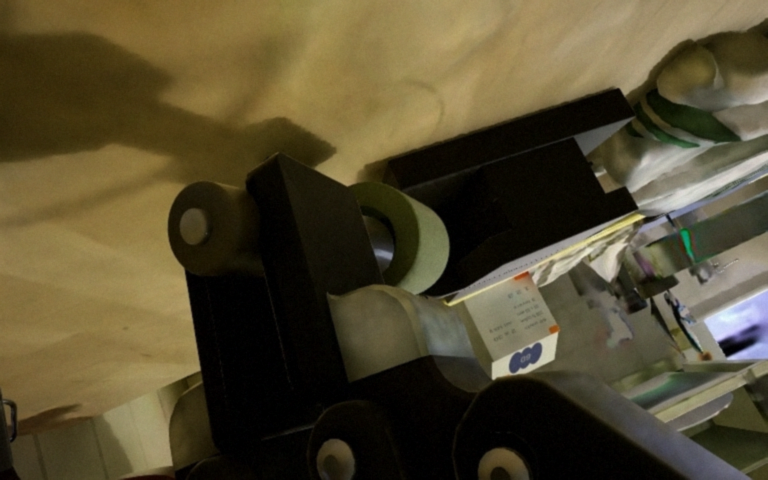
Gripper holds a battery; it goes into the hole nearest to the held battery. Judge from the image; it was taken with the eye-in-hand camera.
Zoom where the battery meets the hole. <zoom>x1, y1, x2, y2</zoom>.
<zoom>220, 130, 540, 450</zoom>
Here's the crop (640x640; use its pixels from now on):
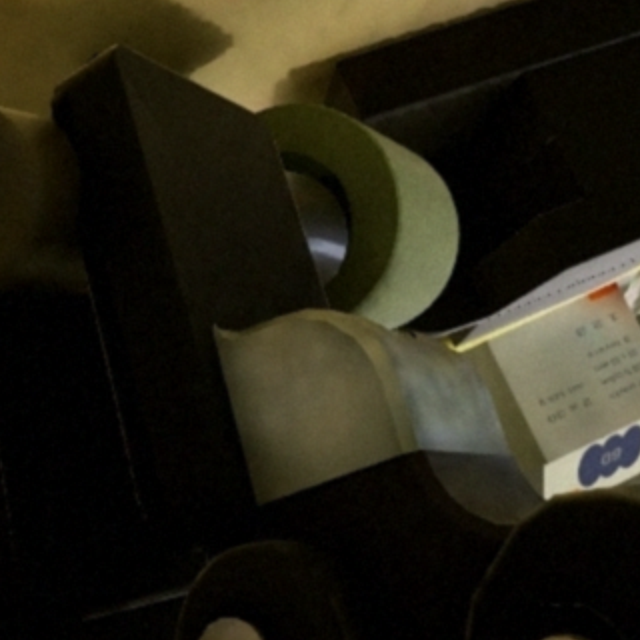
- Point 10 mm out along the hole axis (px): (252, 208)
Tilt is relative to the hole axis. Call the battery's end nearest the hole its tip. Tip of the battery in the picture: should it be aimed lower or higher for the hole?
lower
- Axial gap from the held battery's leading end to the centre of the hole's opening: 4.1 mm
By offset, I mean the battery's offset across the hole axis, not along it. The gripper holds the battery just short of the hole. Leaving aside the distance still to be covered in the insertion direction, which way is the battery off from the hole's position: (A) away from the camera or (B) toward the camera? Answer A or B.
B
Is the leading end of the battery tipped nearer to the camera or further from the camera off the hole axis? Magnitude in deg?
4° nearer
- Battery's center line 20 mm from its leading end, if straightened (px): (216, 217)
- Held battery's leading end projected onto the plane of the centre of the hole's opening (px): (310, 237)
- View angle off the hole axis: 24°
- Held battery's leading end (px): (297, 234)
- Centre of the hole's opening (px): (288, 217)
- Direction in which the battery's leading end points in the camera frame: [0.43, 0.05, 0.90]
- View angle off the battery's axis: 27°
